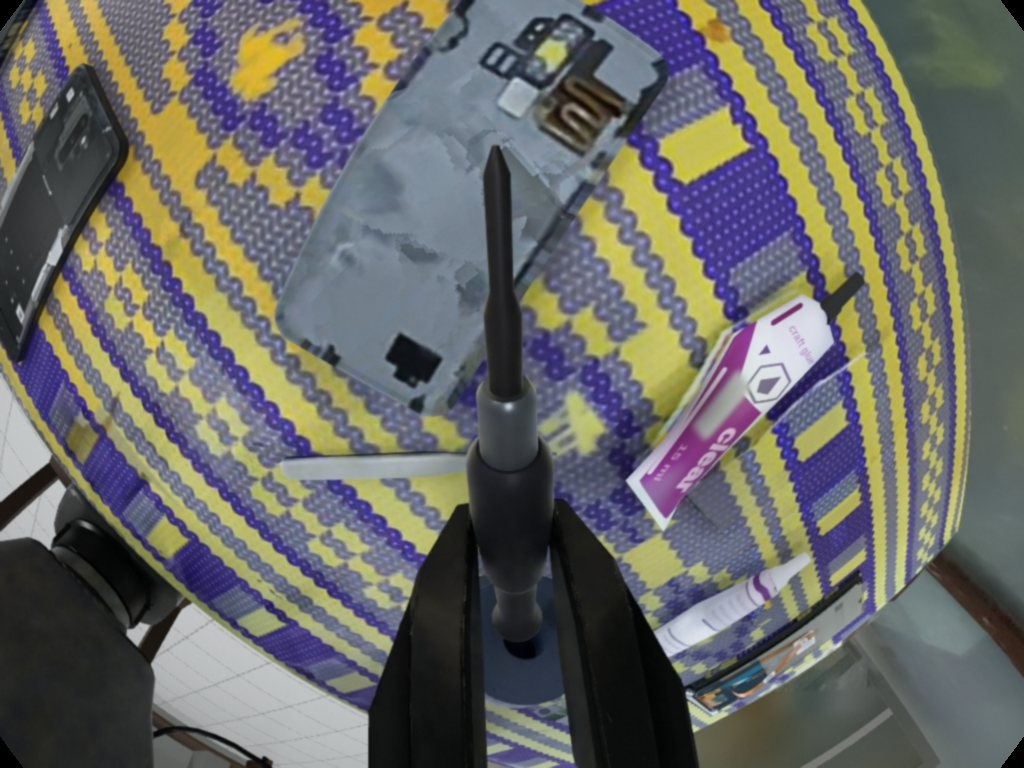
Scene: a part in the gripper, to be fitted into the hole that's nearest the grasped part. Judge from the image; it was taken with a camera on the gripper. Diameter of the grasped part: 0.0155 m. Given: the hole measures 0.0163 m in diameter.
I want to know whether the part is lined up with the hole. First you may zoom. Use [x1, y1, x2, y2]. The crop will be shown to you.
[430, 530, 590, 690]
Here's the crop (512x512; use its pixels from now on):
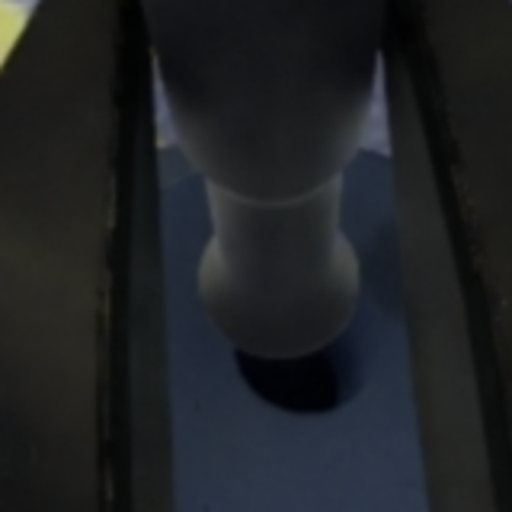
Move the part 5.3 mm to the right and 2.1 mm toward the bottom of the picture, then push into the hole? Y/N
No. Tilt the part's tail end 7° to the right, pivoting on its leading end. Then make that move, and push it straight in.
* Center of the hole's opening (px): [306, 345]
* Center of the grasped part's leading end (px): [279, 286]
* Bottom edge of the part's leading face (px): [279, 360]
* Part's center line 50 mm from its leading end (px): [270, 102]
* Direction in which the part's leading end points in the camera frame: [0.02, 0.72, 0.69]
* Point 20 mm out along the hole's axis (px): [331, 309]
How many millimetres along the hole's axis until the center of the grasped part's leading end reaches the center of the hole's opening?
Can't tell exactly when looking along the axis: roughly 9 to 27 mm. A side view would settle it.
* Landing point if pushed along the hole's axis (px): [259, 328]
